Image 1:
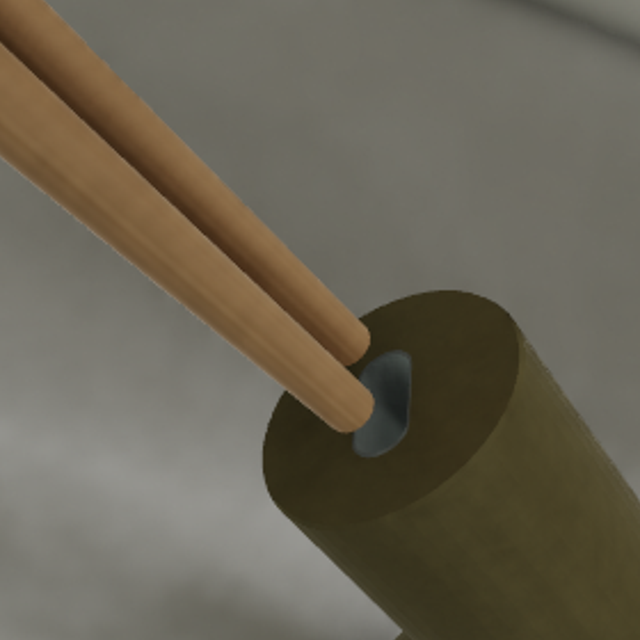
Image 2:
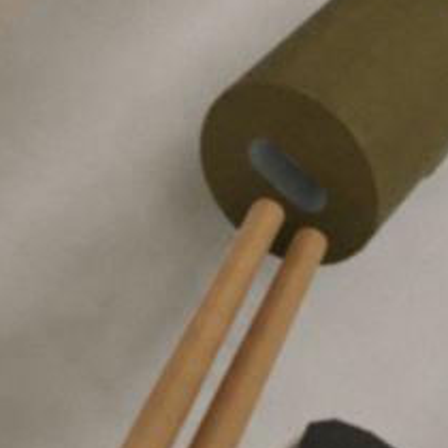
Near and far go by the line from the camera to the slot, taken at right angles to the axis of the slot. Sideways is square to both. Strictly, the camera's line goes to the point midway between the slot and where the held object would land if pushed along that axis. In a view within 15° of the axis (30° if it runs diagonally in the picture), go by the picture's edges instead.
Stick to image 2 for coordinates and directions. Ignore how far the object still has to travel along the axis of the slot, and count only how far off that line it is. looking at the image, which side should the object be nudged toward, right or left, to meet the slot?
left

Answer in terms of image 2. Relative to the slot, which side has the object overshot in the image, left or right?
Right

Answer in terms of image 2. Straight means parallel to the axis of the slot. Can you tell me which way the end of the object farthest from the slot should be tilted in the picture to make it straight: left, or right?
Left

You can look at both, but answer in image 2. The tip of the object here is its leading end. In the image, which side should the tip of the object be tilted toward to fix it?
Right

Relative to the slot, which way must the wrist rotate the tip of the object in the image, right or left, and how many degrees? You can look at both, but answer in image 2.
Right, 12 degrees
